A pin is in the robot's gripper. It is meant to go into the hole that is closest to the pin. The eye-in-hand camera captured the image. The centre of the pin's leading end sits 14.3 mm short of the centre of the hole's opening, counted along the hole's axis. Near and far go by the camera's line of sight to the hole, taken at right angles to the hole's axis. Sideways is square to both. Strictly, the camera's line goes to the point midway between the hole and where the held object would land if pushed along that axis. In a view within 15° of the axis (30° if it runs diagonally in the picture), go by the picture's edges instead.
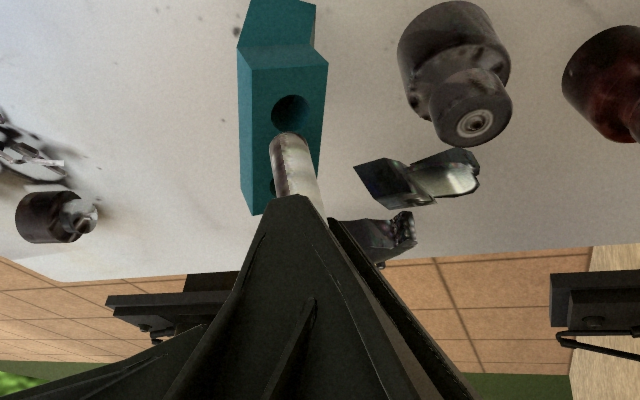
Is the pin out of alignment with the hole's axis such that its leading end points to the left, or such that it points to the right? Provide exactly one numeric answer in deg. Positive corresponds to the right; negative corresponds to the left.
+13
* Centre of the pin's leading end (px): [287, 144]
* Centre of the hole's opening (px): [290, 113]
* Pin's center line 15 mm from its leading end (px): [294, 178]
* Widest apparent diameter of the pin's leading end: 39 px
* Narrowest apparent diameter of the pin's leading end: 29 px
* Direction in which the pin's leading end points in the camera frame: [-0.19, -0.74, 0.64]
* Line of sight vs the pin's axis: 42°
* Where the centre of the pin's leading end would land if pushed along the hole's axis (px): [274, 122]
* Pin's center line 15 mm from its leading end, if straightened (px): [304, 170]
